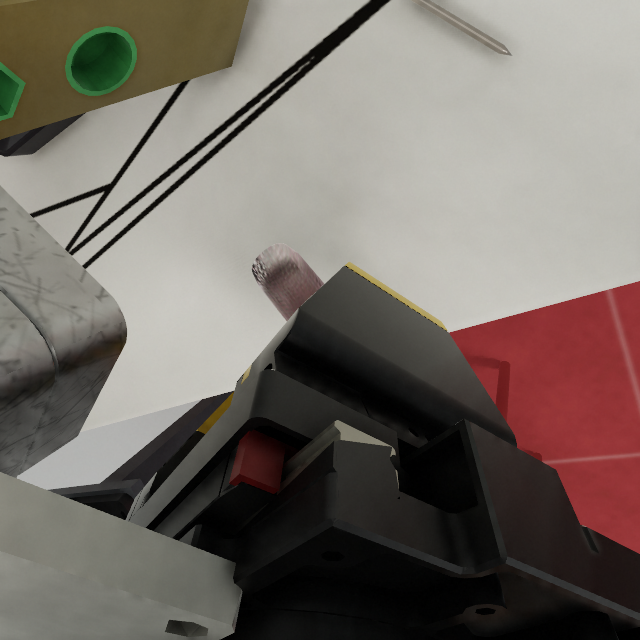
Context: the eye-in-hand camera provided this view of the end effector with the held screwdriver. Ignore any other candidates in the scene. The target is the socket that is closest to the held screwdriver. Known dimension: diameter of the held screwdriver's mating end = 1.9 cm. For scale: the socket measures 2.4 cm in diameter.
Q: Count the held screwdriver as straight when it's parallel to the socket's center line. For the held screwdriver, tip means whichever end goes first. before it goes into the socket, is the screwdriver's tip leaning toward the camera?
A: no
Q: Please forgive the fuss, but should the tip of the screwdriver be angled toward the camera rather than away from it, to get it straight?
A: Yes
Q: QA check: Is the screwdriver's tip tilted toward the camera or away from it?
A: The tip is tilted 14° away from the camera.
